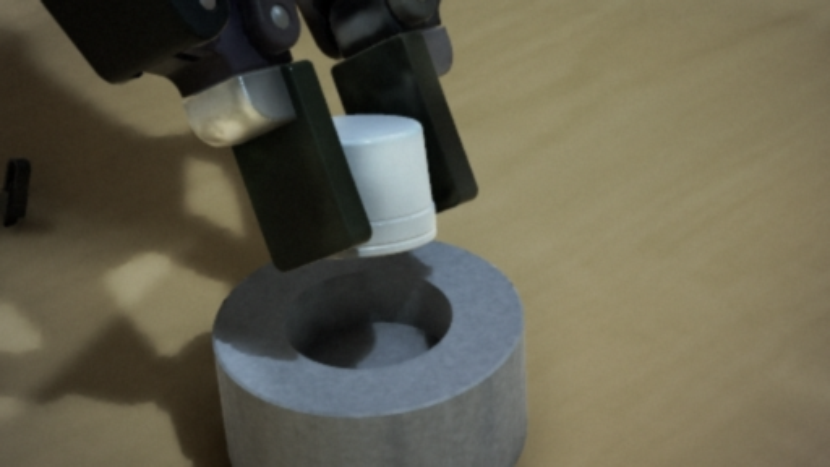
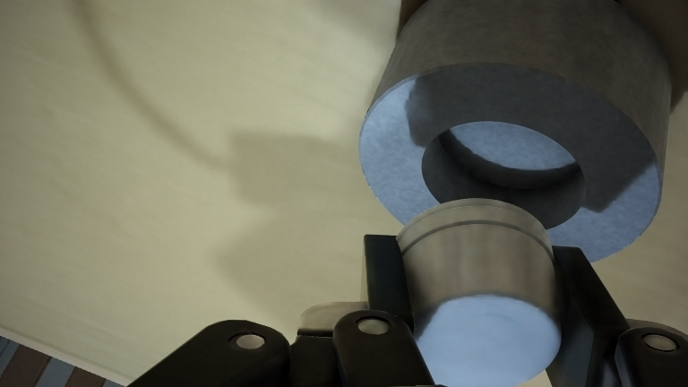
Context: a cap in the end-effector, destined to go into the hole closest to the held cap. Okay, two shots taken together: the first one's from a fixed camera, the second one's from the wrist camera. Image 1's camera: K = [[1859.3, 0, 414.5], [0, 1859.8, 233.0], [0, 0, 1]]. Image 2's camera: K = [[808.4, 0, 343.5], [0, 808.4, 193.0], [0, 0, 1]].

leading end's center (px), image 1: [356, 238]
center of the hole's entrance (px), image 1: [367, 317]
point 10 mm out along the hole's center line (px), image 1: [364, 278]
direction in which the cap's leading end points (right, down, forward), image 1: [0.05, 0.97, 0.24]
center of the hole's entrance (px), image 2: [501, 180]
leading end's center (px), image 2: [469, 256]
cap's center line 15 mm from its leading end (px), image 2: [476, 313]
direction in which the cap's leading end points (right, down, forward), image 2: [0.03, -0.66, 0.75]
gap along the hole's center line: 21.4 mm
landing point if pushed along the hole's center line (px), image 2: [490, 180]
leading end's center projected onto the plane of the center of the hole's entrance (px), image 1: [364, 324]
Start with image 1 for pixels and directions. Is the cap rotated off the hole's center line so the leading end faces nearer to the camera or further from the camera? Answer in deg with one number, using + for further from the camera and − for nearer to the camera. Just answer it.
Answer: -18.8
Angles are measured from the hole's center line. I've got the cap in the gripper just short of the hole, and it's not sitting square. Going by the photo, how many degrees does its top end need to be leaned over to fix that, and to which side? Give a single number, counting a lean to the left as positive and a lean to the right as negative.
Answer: 1.6°
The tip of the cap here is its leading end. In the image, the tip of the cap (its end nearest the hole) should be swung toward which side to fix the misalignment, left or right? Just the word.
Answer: right
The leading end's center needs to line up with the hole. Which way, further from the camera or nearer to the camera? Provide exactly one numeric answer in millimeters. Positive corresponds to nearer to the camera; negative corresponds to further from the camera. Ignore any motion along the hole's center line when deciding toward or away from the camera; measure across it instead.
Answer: -2.2
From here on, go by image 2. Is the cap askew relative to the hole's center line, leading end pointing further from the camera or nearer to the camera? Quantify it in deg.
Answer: 10.8 degrees further
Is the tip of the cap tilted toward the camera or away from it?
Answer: away
